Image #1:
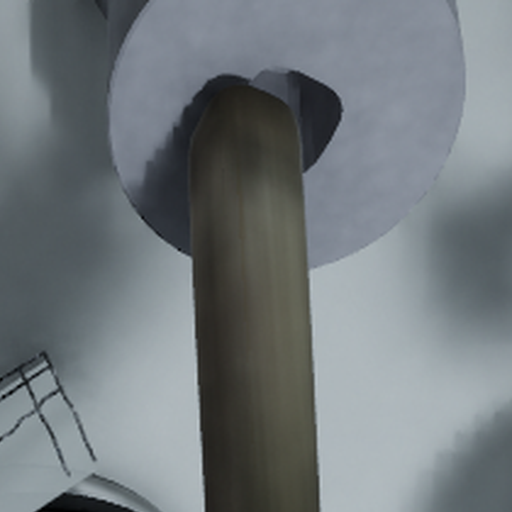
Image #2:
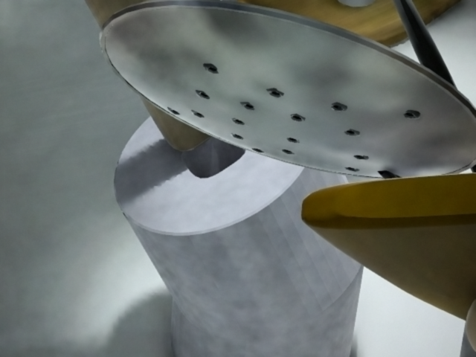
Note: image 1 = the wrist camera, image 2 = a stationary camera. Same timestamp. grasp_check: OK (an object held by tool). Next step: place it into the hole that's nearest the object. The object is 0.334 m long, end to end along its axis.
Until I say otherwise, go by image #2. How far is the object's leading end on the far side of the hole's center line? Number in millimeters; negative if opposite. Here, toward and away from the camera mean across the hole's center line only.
8.1
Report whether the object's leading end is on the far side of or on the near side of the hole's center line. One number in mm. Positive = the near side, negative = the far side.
-8.1
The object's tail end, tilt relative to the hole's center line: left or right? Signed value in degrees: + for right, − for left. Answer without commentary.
-1.1
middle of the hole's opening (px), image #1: (283, 123)
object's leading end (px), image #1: (243, 125)
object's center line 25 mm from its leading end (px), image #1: (247, 222)
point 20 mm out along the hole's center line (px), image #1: (288, 197)
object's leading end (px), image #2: (194, 132)
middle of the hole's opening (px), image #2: (213, 151)
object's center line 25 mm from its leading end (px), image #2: (163, 77)
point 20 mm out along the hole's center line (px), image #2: (190, 107)
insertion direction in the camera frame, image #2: [0.35, 0.67, 0.65]
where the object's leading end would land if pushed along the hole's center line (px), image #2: (199, 140)
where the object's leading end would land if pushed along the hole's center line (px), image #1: (242, 112)
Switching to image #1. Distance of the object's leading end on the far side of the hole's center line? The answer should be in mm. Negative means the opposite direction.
-3.5
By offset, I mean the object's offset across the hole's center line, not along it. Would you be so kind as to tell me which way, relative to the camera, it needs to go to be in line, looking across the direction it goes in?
Away from the camera
